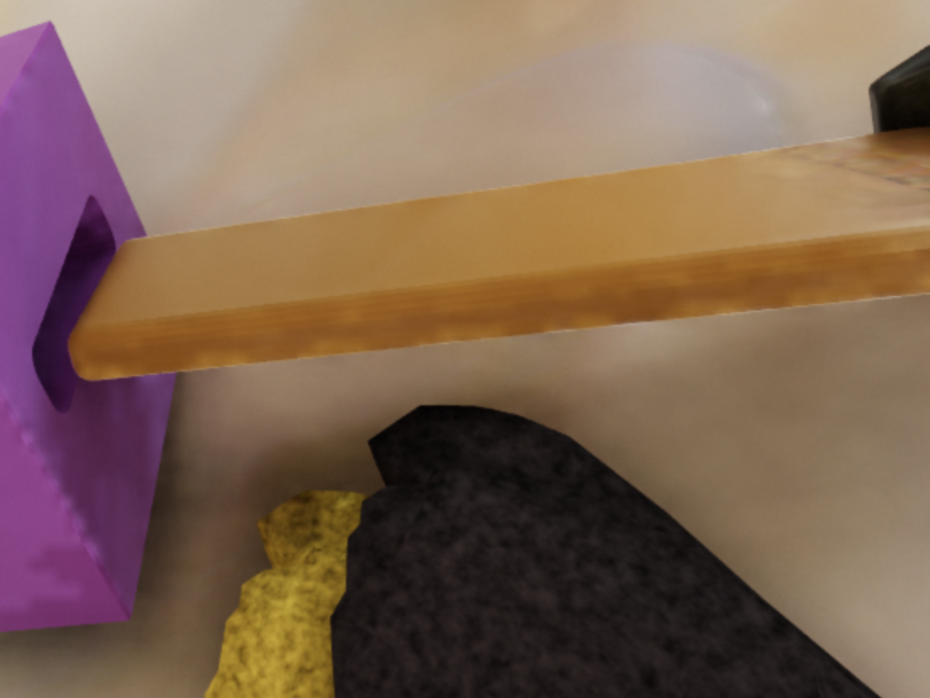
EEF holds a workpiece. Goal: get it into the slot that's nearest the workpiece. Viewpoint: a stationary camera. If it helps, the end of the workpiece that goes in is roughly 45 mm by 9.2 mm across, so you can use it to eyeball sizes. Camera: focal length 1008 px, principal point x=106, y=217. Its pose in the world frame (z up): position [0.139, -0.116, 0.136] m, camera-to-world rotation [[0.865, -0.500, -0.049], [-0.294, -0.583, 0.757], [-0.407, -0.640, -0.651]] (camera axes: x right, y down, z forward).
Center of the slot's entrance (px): x=79, y=294
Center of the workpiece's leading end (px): x=97, y=304
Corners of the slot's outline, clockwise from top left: x=91, y=186, x=118, y=245, x=64, y=426, x=27, y=359
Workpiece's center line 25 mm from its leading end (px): x=238, y=286
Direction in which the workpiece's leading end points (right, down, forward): [-0.95, 0.14, 0.27]
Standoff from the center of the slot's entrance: 2.2 mm
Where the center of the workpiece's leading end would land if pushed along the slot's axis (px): x=85, y=307
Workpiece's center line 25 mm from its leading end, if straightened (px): x=233, y=275

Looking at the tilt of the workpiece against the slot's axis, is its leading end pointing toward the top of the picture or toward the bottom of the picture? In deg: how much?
Up, 5°

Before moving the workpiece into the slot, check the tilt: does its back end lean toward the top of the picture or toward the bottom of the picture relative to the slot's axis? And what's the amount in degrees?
Down, 5°

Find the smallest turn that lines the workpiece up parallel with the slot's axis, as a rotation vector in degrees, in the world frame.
[-3, -7, 0]

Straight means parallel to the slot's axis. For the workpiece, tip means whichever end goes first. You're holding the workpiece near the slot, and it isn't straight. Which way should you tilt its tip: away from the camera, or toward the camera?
away

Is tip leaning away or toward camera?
toward

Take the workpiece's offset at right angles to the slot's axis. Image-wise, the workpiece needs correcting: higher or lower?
Higher

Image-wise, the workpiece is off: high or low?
Low

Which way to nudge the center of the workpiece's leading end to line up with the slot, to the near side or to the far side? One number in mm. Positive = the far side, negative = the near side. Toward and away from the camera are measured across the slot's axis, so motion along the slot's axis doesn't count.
-1.7

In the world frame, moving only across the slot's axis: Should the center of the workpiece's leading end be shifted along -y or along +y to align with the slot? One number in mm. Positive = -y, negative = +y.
-0.6

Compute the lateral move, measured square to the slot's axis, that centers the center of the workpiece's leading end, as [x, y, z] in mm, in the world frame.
[0.3, 0.6, 2.8]

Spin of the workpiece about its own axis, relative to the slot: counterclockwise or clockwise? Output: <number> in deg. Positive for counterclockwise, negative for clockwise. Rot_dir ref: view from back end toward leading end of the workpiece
-14
